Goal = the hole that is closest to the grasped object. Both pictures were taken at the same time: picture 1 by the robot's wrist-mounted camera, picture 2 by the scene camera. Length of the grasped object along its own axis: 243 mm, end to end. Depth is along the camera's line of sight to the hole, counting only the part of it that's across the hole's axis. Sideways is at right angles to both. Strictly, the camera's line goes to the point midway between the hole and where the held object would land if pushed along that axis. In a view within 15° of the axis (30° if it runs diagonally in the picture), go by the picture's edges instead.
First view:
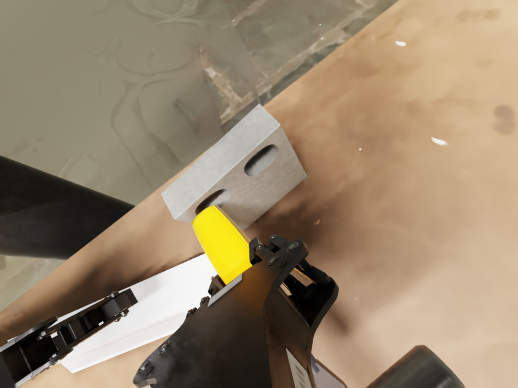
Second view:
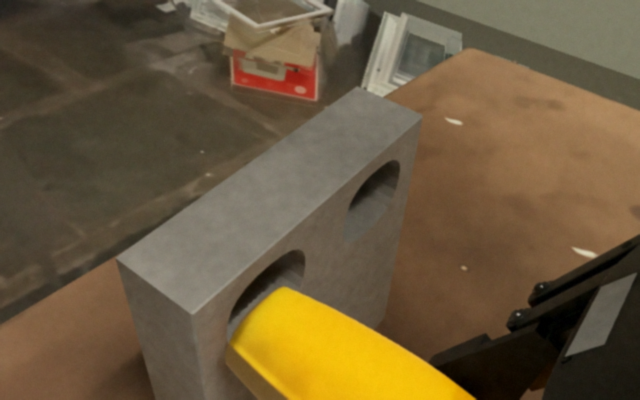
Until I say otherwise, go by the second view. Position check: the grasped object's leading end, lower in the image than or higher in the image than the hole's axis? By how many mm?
7 mm lower
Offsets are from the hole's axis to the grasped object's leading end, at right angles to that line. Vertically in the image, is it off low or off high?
Low
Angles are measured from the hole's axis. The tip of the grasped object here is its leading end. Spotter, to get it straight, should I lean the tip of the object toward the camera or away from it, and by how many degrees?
Away from the camera, 5°
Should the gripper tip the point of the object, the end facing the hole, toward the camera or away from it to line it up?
Away from it
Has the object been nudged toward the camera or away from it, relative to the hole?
Toward it
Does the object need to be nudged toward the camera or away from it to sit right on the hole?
Away from it
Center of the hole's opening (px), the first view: (213, 203)
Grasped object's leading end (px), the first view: (203, 213)
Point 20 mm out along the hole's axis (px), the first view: (226, 222)
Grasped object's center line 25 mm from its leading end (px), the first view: (220, 237)
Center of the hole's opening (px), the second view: (268, 298)
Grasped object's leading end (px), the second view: (249, 319)
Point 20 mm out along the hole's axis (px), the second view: (326, 337)
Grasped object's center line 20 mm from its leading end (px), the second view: (311, 364)
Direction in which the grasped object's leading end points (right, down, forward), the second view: [-0.80, -0.48, 0.35]
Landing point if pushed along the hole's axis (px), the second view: (242, 314)
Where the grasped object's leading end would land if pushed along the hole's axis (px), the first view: (202, 210)
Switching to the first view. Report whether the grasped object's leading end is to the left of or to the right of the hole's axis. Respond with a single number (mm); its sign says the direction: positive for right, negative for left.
-11
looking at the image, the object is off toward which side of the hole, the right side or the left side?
the left side
